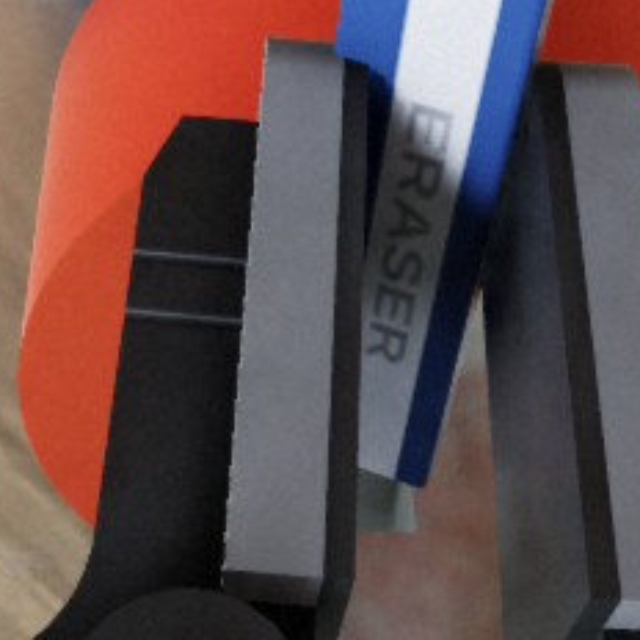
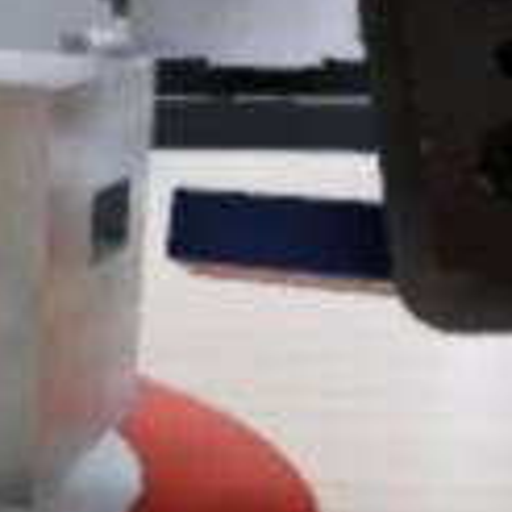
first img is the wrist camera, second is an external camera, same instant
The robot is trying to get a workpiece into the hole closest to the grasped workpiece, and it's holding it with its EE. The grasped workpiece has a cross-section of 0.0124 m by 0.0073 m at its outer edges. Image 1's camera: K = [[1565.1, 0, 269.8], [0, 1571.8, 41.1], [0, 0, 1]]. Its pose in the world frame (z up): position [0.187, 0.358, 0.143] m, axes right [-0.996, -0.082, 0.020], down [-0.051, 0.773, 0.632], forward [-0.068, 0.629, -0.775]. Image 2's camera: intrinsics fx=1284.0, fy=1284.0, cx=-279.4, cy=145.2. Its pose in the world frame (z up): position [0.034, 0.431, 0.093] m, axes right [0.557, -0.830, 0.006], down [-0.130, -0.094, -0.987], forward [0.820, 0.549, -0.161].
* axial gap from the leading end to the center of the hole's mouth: 8 mm
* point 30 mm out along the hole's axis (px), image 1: (379, 246)
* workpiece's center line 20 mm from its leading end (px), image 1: (395, 274)
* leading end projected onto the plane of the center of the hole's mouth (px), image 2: (106, 222)
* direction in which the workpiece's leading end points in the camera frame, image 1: [-0.07, 0.75, 0.66]
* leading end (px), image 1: (364, 432)
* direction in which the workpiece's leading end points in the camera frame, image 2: [-0.83, -0.06, 0.55]
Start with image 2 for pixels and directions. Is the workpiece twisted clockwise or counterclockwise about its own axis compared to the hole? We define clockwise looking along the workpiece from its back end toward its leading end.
clockwise
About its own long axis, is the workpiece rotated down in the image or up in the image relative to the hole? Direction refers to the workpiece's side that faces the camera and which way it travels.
up
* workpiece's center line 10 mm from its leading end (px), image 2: (285, 241)
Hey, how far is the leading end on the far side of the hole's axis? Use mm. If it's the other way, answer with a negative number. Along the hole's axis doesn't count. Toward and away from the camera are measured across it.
-2
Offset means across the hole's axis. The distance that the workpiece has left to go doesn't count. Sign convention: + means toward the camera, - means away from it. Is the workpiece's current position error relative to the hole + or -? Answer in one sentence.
The error is +.
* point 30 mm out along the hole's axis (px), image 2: (424, 260)
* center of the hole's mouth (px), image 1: (335, 488)
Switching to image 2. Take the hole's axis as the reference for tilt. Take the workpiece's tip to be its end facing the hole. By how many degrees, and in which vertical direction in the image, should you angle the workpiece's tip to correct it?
2° up
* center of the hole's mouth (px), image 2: (110, 220)
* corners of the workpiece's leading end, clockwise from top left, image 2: (171, 185), (198, 209), (190, 276), (163, 257)
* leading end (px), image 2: (181, 232)
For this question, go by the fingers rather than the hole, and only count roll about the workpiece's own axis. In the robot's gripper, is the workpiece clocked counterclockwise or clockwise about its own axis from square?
clockwise
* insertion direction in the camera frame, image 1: [-0.08, 0.77, 0.63]
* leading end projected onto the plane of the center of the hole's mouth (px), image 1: (353, 488)
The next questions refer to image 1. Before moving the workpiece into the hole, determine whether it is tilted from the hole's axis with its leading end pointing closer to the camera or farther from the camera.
farther
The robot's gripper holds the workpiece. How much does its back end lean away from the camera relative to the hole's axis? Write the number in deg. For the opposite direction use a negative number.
-2
